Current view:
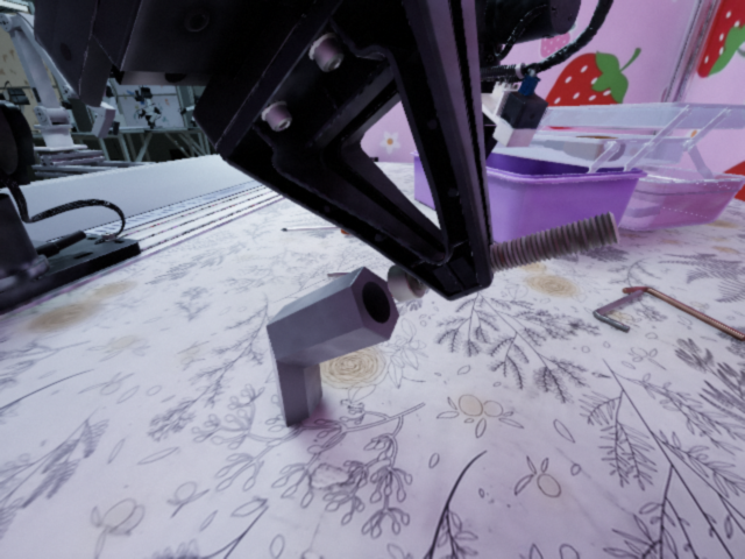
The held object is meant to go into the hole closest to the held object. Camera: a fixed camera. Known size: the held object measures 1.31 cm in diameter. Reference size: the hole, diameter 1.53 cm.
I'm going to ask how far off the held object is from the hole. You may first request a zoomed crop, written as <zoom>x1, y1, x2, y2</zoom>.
<zoom>290, 140, 550, 400</zoom>
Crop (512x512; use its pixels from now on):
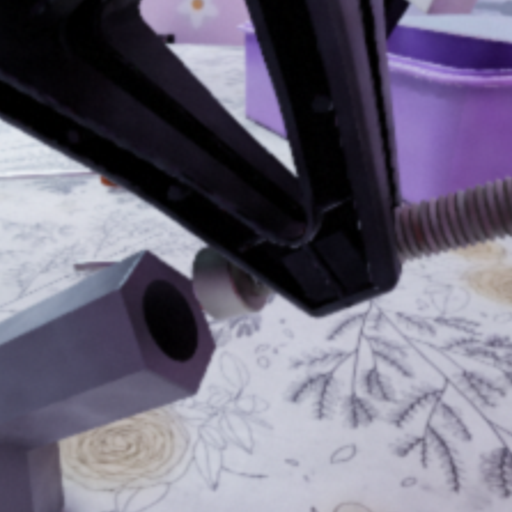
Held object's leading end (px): (211,284)
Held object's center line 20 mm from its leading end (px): (316,257)
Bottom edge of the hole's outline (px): (188,360)
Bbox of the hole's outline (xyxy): [143, 279, 197, 361]
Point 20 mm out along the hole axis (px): (268,279)
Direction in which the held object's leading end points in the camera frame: [-0.79, 0.22, 0.58]
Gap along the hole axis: 8.2 mm
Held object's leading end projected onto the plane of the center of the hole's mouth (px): (174,300)
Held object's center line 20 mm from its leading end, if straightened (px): (312,240)

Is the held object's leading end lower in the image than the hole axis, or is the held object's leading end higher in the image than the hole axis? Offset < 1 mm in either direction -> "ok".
Higher

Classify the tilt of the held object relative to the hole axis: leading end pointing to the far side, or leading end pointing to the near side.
Far side

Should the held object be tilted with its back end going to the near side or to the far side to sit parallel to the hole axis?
Far side

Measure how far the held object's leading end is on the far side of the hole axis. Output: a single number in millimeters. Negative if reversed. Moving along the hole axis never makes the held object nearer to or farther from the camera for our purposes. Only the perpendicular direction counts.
3.6

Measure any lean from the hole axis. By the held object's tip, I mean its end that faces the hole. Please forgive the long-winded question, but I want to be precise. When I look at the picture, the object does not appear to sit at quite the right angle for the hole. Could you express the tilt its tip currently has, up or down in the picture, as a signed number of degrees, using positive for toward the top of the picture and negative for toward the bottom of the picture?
+8°
